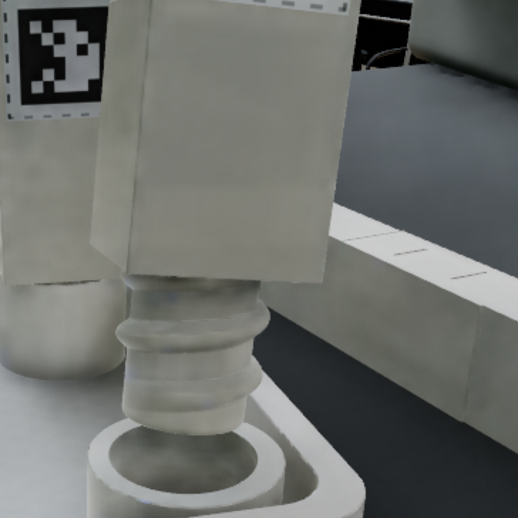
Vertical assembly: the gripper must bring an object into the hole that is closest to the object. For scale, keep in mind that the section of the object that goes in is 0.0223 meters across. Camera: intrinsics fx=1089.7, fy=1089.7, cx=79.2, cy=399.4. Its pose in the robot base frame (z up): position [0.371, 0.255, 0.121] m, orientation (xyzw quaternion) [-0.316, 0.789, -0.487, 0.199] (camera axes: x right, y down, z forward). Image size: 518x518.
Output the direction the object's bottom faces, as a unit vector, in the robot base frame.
[-0.07, 0.20, -0.98]
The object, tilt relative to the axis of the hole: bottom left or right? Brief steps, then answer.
Bottom at [182, 418]
50 mm back along its center line: [215, 106]
If it were straight, that would be at [194, 112]
The difference has a component of 21.4 px right
At about 6.75 px/mm, that's 21.4 / 6.75 = 3.2 mm
Its rear end leans asin(3.2 / 50) = 4° that way, so its bottom points left
=> left
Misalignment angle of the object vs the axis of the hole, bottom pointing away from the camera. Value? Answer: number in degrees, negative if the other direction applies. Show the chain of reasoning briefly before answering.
If it were straight, the object would be seen about 63° from end-on
It's seen about 74° from end-on
Its rear end leans 74 - 63 = 11° away from the camera, so its bottom points towards the camera
=> -11
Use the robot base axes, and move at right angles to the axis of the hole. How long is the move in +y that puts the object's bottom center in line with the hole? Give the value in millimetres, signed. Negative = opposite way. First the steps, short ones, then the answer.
Move right ≈ 0.4 mm, along [-0.79, -0.61, 0.00]
Move away from the camera ≈ -2.0 mm, along [0.61, -0.79, 0.00]
y: 0.4 × -0.61 + -2.0 × -0.79 = 1.3 mm
=> 1.3
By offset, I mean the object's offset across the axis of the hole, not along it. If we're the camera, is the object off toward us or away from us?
away from us
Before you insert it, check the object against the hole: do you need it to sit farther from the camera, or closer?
Closer
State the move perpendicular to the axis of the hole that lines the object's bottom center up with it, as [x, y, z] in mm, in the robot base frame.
[-1.5, 1.4, 0.0]
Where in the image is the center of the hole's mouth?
[182, 454]
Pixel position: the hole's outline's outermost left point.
[109, 451]
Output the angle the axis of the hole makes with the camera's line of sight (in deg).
61°
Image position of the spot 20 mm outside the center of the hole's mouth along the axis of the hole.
[187, 344]
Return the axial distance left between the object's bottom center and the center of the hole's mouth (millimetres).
5.7 mm
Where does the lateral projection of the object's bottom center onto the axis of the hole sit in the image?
[184, 424]
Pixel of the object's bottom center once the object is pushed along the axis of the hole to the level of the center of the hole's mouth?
[180, 448]
